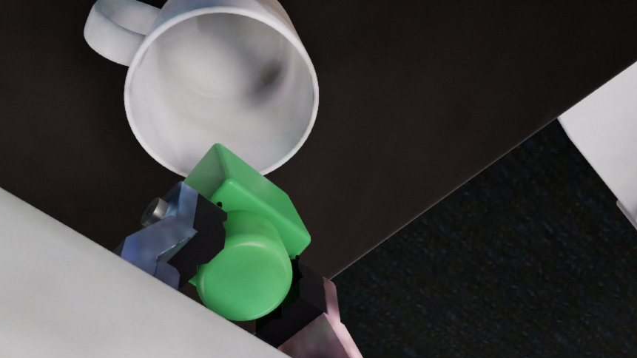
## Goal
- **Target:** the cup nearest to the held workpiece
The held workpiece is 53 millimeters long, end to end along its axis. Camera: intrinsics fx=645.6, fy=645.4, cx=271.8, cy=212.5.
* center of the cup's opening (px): (222, 102)
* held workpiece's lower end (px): (223, 204)
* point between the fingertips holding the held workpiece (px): (241, 248)
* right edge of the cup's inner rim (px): (312, 106)
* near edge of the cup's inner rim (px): (224, 11)
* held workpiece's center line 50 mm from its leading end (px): (244, 276)
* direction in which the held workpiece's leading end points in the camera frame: [-0.18, -0.39, 0.91]
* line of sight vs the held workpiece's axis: 23 degrees
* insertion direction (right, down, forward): [-0.05, -0.59, 0.80]
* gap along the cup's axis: 19 mm
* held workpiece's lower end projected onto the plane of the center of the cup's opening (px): (224, 173)
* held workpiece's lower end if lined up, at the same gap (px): (221, 130)

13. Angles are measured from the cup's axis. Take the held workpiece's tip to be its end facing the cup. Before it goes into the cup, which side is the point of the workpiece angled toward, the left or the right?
It's angled toward the left.

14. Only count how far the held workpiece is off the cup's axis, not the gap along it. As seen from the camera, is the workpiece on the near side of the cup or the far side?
far

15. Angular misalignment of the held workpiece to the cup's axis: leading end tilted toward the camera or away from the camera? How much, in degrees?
away, 14 degrees

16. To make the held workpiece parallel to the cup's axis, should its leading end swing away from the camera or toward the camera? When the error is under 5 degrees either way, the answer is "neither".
toward

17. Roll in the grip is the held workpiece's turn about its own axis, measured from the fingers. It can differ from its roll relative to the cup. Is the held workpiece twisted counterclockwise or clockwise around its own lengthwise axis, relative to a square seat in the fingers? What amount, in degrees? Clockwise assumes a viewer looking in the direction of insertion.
clockwise, 1 degree
